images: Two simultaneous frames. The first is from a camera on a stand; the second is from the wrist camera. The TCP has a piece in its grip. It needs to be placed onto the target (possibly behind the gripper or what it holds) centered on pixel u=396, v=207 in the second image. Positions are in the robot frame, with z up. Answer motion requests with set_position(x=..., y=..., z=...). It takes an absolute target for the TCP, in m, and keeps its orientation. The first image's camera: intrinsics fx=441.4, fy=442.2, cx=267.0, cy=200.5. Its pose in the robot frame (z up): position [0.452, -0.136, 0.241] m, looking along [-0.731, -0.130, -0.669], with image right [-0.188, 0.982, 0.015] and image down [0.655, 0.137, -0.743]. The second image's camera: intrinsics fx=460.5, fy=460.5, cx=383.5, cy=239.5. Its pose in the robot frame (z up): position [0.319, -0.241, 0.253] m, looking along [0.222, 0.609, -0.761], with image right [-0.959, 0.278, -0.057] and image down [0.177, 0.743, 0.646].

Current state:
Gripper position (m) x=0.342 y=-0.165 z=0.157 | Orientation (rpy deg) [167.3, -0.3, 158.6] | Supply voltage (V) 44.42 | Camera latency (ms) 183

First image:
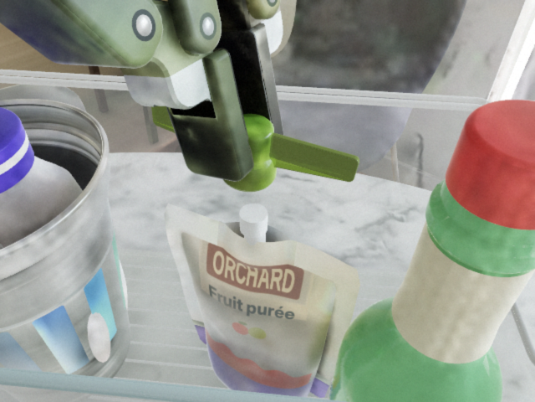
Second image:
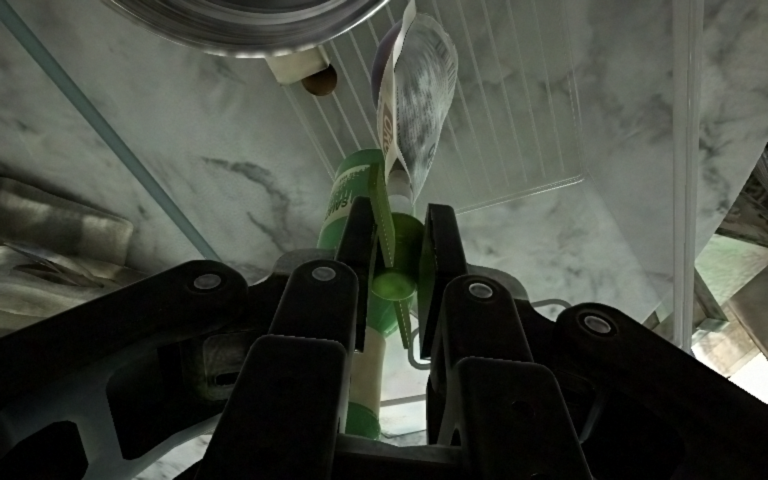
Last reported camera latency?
183 ms
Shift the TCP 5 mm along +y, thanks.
set_position(x=0.342, y=-0.160, z=0.157)
